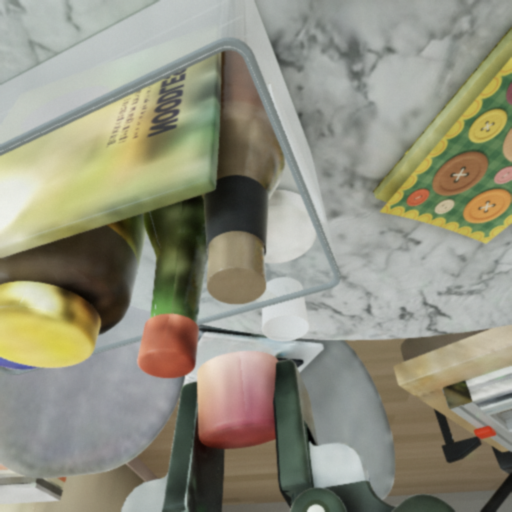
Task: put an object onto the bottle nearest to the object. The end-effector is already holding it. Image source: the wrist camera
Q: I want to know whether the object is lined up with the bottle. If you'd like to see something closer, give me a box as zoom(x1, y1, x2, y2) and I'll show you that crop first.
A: zoom(150, 272, 390, 512)
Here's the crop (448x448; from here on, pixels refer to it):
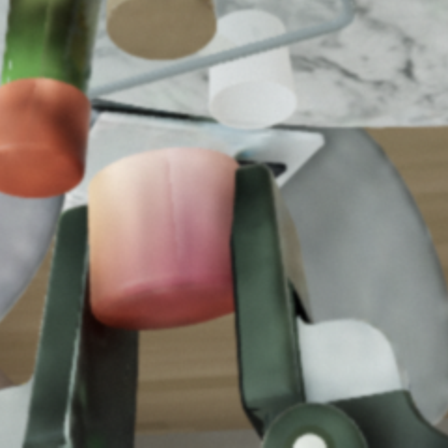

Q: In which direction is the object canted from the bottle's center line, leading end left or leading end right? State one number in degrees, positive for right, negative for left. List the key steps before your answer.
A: Leading end at (165, 181)
10 mm back along its center line: (172, 243)
If it were straight, that would be at (164, 241)
The difference has a component of 7.3 px right
At about 6.52 px/mm, that's 7.3 / 6.52 = 1.1 mm
Its rear end leans asin(1.1 / 10) = 6° that way, so its leading end points left
Answer: -6

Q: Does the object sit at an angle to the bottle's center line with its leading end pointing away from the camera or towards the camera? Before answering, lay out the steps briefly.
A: If it were straight, the object would be seen about 63° from end-on
It's seen about 67° from end-on
Its rear end leans 67 - 63 = 4° away from the camera, so its leading end points towards the camera
Answer: towards

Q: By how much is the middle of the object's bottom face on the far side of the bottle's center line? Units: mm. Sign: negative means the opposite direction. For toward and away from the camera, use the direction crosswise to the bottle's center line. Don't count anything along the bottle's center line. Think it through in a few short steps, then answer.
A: Leading end at (165, 181), bottle at (161, 28)
Gap along the axis ≈ 31.8 mm
Pushed straight on, it lands at (165, 27)
Its miss has a component of 0.9 px towards the camera
Scale that way ≈ 3.28 px/mm
Offset = 0.9 / 3.28 = 0.3 mm
Answer: -0.3

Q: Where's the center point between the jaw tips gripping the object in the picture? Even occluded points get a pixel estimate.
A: (181, 216)

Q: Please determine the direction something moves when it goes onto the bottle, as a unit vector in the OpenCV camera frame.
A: [-0.03, -0.73, 0.68]

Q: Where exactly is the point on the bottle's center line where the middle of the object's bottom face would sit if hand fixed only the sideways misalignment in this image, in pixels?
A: (160, 182)
